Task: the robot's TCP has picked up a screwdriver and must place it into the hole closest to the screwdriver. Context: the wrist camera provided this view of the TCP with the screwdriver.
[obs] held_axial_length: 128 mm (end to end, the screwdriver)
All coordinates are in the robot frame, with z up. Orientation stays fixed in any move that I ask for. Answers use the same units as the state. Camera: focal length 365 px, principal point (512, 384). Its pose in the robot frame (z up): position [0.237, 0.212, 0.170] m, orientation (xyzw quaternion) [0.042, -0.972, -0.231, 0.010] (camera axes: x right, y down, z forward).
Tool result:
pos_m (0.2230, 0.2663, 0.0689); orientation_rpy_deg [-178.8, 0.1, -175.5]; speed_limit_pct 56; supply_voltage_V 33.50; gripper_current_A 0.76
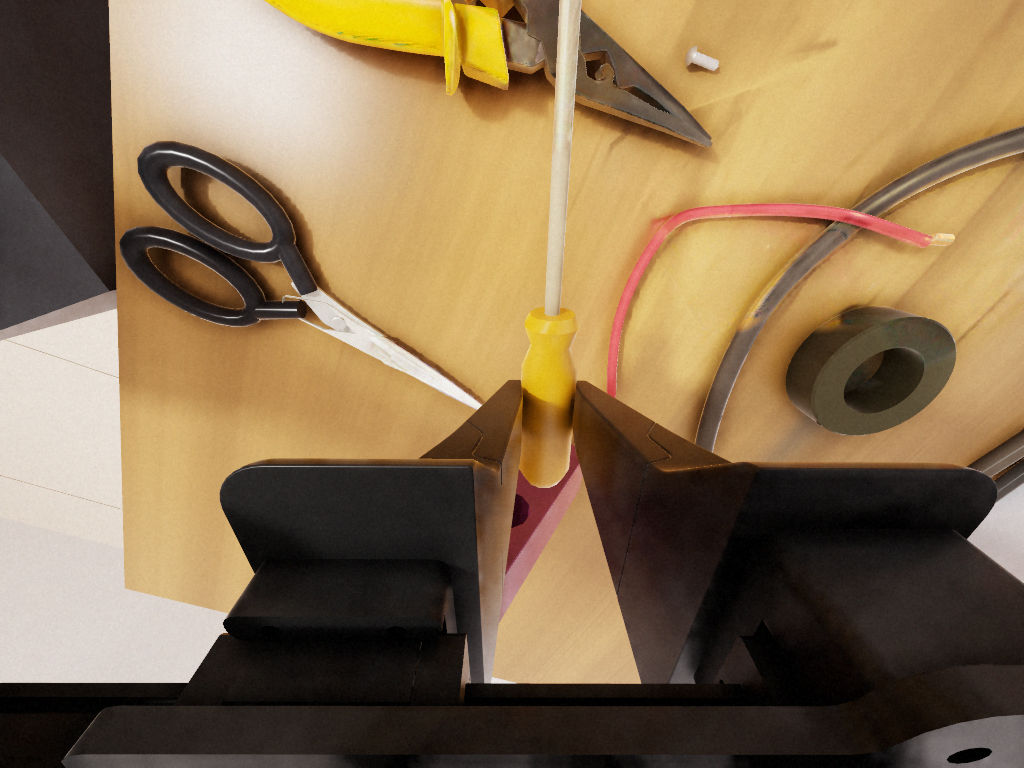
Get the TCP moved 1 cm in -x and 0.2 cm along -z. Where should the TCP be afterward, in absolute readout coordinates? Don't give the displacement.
(0.2130, 0.2663, 0.0669)
